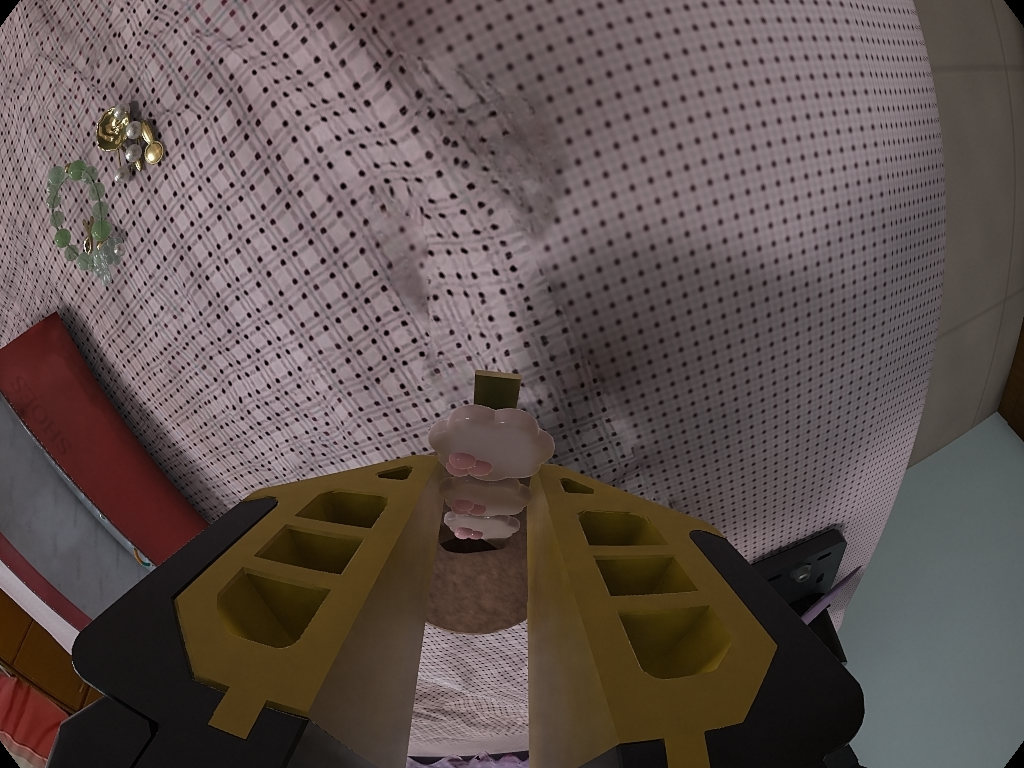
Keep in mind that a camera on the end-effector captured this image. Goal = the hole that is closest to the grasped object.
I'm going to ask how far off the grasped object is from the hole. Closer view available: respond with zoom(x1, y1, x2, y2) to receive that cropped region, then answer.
zoom(380, 410, 560, 590)
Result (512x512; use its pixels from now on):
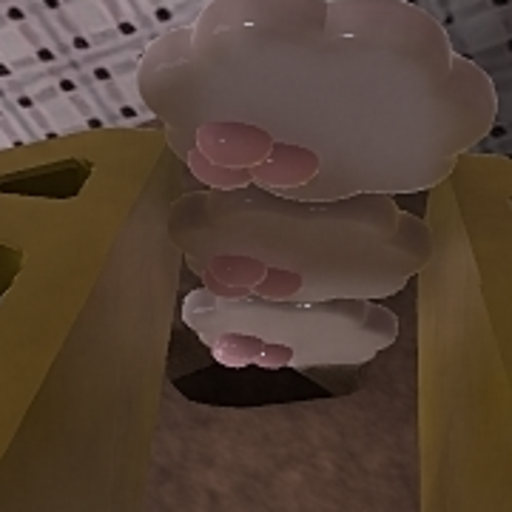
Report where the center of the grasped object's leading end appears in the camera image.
[286, 355]
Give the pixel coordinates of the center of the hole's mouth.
[262, 358]
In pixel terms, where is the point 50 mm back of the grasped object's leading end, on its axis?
[312, 146]
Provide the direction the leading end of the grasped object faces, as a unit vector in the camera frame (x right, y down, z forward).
[-0.10, 0.57, 0.82]
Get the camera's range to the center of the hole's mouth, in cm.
12.5 cm
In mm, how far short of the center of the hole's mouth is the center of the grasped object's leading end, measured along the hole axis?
Hard to tell when looking along the axis: probably 0 to 9 mm. A look from the side would help.
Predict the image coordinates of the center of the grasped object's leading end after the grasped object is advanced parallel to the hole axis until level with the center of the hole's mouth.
[284, 360]
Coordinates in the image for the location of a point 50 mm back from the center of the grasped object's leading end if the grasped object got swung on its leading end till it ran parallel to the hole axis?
[325, 210]
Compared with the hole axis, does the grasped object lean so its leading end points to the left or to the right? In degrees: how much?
Right, 1°
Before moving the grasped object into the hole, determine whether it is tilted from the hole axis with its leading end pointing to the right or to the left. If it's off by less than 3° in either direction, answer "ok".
ok
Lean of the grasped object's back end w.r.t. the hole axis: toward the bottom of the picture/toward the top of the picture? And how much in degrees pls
Up, 5°
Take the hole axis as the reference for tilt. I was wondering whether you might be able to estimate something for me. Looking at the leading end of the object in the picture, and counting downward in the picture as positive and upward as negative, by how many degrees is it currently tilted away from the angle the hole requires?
+5°
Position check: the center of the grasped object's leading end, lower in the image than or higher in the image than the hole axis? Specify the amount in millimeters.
0.0 mm
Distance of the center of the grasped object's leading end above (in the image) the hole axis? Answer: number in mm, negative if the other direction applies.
0.0
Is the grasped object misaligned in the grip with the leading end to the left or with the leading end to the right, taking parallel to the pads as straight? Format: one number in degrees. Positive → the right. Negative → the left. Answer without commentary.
-2
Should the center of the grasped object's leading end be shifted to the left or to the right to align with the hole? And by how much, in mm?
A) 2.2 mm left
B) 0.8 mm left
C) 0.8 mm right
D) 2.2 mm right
A
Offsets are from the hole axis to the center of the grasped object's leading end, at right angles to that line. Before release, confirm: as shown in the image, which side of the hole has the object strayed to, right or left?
Right
